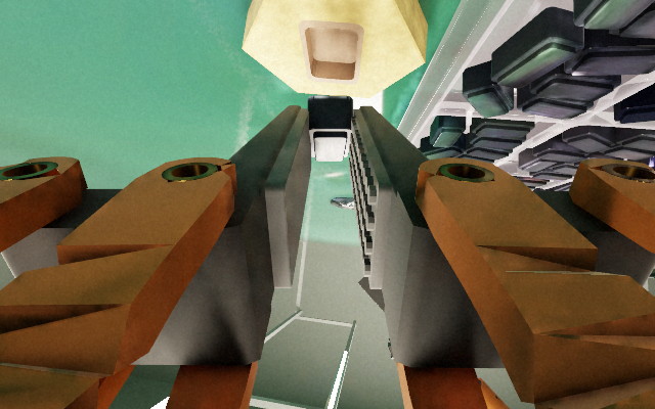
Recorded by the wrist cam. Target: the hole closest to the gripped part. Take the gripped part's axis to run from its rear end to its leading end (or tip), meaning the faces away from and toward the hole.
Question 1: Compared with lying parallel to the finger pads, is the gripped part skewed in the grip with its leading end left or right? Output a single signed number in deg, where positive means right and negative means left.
-0.6
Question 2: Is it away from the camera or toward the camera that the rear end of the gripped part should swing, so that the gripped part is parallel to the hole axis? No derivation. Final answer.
Away
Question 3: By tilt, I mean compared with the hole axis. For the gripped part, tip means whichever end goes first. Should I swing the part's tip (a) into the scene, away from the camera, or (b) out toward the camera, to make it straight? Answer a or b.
b
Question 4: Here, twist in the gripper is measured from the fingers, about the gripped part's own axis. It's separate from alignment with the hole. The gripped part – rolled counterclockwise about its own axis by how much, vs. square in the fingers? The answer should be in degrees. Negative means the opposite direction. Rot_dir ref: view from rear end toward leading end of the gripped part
-1.2
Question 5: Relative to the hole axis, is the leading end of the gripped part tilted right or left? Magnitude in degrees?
Left, 6.2°
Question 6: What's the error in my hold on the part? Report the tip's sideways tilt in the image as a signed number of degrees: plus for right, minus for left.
-6.2°
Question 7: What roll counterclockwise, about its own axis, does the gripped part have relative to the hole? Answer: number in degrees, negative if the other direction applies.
-2.5
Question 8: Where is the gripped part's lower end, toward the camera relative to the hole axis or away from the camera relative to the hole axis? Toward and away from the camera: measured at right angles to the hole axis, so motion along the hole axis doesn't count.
Toward
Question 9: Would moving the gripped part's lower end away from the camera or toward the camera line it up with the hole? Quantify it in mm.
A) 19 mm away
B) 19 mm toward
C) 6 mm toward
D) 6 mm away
D
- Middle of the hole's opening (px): (332, 57)
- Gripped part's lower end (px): (329, 114)
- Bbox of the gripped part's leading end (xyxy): [306, 94, 353, 130]
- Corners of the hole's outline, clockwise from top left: (303, 26), (358, 30), (354, 80), (311, 77)
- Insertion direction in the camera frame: [0.11, -0.98, 0.15]
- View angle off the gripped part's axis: 63.9°
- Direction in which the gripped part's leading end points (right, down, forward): [0.00, -0.98, 0.18]
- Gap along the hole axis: 26 mm
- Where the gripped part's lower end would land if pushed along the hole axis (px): (337, 48)
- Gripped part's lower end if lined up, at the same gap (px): (324, 120)
